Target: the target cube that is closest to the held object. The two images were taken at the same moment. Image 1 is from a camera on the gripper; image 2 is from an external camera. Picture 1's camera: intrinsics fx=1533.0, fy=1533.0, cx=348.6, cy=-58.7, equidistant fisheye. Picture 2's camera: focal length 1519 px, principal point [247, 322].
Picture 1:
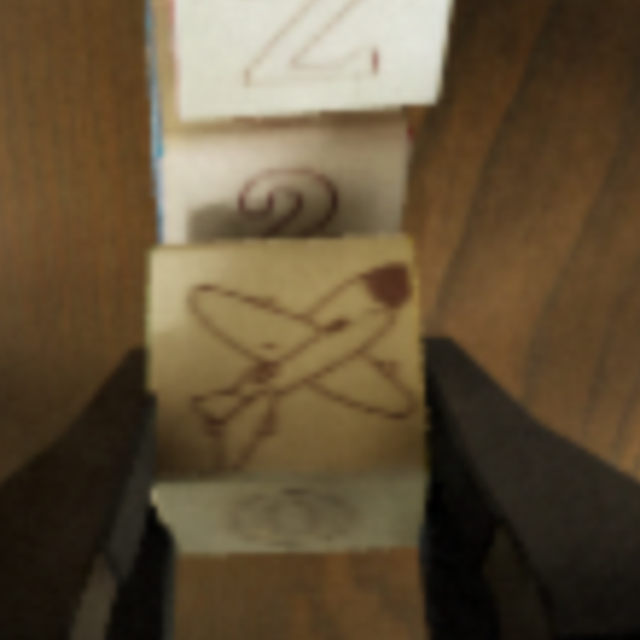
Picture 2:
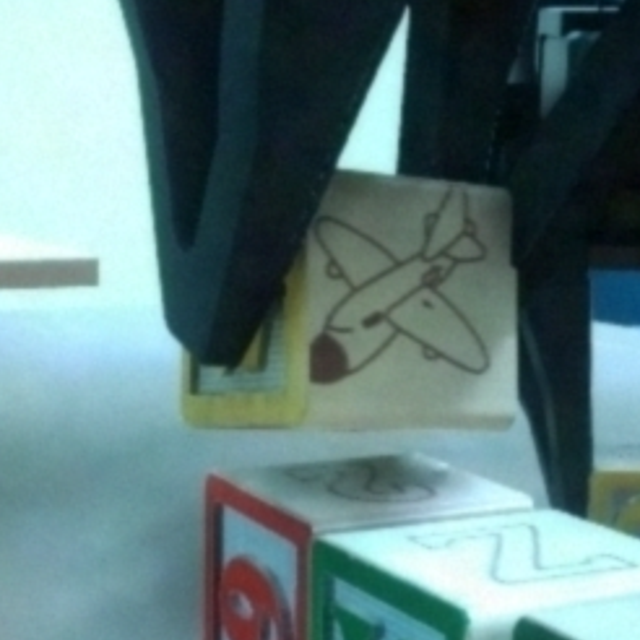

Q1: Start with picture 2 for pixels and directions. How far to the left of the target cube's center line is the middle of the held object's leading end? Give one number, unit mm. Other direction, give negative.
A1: +2.8

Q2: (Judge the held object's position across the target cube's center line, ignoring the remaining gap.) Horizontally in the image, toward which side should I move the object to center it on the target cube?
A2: The right.

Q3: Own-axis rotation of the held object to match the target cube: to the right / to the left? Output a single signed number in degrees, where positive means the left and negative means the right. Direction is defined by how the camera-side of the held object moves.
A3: +5

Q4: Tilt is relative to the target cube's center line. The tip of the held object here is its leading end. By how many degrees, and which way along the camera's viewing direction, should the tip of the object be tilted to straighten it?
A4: 12° away from the camera

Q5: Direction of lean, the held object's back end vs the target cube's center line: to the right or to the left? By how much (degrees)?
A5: 0 degrees

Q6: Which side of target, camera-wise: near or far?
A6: Far.

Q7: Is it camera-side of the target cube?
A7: No.

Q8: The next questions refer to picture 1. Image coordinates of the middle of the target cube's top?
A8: [284, 227]

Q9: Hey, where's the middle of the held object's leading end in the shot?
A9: [286, 290]

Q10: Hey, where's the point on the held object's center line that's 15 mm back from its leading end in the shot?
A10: [289, 402]

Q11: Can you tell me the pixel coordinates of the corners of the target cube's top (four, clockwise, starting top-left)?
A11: [158, 155], [416, 140], [394, 288], [163, 304]

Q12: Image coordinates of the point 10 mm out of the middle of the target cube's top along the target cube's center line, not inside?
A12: [293, 291]

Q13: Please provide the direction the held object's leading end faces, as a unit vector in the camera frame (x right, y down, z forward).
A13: [-0.04, -0.77, 0.64]

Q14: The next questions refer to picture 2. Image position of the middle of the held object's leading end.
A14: [343, 429]

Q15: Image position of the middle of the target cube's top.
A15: [365, 481]

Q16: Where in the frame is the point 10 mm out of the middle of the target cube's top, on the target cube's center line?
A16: [366, 399]

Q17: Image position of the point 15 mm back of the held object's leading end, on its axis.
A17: [344, 309]

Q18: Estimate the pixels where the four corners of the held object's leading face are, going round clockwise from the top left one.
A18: [179, 427], [301, 426], [517, 431], [376, 432]

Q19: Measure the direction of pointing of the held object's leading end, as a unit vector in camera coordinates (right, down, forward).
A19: [-0.02, 1.00, -0.08]

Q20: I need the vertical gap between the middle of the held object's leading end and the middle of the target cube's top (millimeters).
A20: 5.2 mm

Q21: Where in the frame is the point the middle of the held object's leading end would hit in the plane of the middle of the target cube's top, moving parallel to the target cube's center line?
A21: [342, 470]

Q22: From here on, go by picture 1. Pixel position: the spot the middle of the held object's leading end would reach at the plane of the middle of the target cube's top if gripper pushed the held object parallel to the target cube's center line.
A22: [281, 258]
